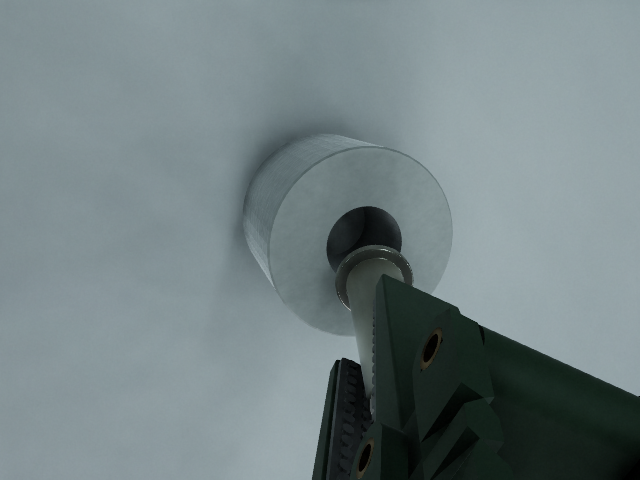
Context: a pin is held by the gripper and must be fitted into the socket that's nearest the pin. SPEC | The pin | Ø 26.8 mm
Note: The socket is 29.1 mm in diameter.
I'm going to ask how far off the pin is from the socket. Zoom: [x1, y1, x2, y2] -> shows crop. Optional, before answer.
[260, 160, 450, 350]
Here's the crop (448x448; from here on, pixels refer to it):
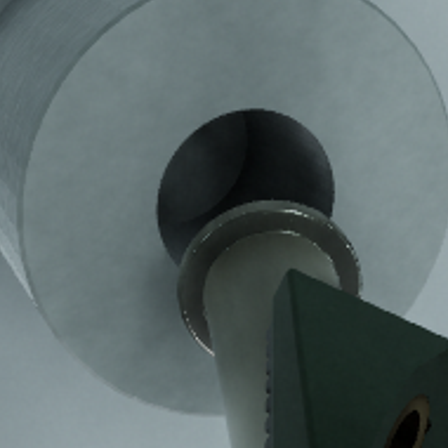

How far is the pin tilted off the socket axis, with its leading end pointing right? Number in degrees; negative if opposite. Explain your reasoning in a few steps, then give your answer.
Leading end at (267, 282)
10 mm back along its center line: (276, 314)
If it were straight, that would be at (294, 304)
The difference has a component of 16.0 px left
At about 6.68 px/mm, that's 16.0 / 6.68 = 2.4 mm
Its tail end leans asin(2.4 / 10) = 14° that way, so its leading end points right
=> 14

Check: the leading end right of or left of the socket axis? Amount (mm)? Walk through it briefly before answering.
Leading end at (267, 282), socket at (247, 202)
Gap along the axis ≈ 11.6 mm
Pushed straight in, it lands at (240, 258)
Its miss has a component of 6.1 px left
Scale that way ≈ 6.11 px/mm
Offset = 6.1 / 6.11 = 1.0 mm
=> 1.0 mm left

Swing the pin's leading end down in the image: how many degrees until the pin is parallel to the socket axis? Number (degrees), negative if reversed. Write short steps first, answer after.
Leading end at (267, 282)
10 mm back along its center line: (276, 314)
If it were straight, that would be at (294, 304)
The difference has a component of 9.0 px down in the image
At about 6.72 px/mm, that's 9.0 / 6.72 = 1.3 mm
Its tail end leans asin(1.3 / 10) = 7° that way, so its leading end points up in the image
=> 7

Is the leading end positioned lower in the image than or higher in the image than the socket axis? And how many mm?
9.0 mm lower

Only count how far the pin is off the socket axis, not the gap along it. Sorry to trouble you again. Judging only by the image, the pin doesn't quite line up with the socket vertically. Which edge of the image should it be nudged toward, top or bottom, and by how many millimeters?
Top, 9.0 mm

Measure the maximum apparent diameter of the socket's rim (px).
190

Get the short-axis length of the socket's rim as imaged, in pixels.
170

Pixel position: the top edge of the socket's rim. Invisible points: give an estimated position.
(249, 109)

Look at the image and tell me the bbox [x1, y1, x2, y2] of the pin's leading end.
[177, 198, 357, 361]

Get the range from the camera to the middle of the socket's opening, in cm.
20.5 cm

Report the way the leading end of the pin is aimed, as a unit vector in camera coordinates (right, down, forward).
[-0.04, -0.39, 0.92]

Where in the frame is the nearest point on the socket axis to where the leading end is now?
(275, 222)
